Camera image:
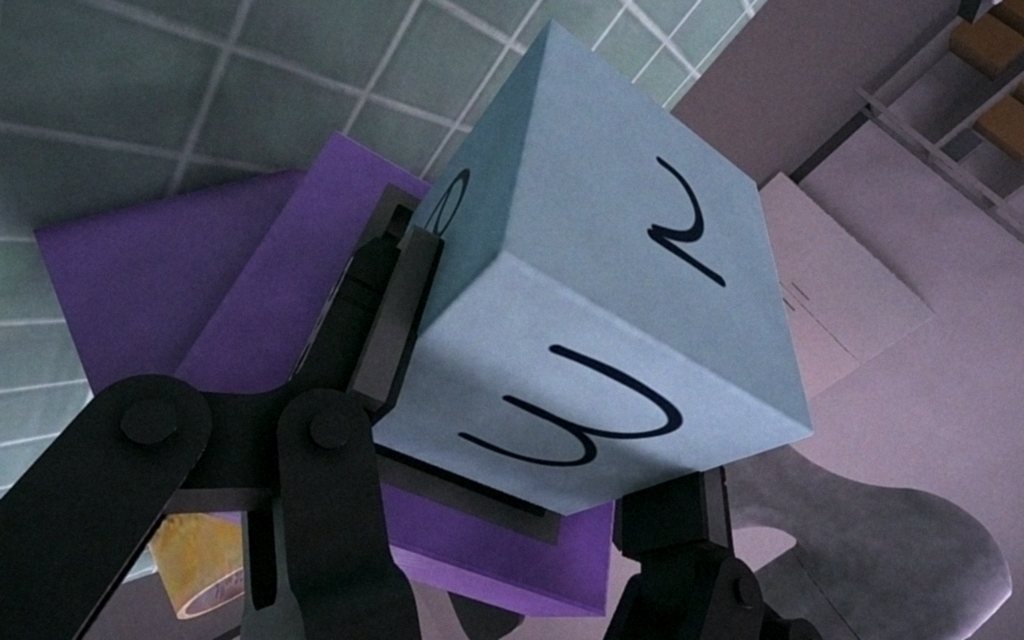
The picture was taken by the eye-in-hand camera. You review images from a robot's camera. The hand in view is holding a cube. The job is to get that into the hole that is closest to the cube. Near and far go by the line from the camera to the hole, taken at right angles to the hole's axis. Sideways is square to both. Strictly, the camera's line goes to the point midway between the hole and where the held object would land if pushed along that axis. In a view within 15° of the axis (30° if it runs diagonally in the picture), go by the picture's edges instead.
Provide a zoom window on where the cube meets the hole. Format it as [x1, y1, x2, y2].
[230, 0, 810, 580]
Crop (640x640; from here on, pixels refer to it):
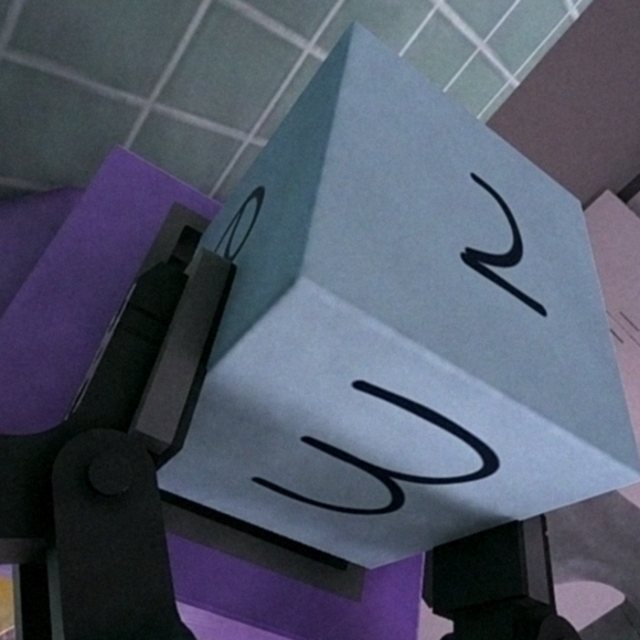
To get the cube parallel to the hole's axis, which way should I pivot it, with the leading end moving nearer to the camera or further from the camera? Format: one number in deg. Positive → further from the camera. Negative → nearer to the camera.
5
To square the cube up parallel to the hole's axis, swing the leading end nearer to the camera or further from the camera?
Further
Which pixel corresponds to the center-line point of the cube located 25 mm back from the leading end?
[337, 345]
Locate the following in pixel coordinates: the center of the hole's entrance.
[260, 386]
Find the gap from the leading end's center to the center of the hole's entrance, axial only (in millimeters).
3.7
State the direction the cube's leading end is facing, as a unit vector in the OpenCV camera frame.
[-0.55, 0.46, 0.70]
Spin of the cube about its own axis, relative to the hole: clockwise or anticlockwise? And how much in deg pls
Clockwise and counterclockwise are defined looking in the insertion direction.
1° anticlockwise
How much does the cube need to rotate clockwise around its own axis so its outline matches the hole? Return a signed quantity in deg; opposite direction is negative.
1
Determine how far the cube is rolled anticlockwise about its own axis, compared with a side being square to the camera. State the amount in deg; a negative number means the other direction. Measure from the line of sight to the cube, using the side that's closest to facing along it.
32
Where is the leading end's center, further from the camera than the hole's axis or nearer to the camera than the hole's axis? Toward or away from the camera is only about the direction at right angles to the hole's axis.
Further
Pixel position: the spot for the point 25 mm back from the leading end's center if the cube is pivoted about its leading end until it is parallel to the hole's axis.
[332, 349]
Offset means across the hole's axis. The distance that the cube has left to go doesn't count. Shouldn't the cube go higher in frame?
Yes
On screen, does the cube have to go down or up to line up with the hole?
Up
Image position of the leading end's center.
[280, 392]
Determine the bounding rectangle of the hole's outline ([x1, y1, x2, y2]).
[69, 223, 384, 572]
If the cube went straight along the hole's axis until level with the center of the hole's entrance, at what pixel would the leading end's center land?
[273, 397]
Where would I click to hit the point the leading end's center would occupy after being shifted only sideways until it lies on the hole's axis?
[266, 380]
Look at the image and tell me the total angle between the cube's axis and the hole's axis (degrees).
5
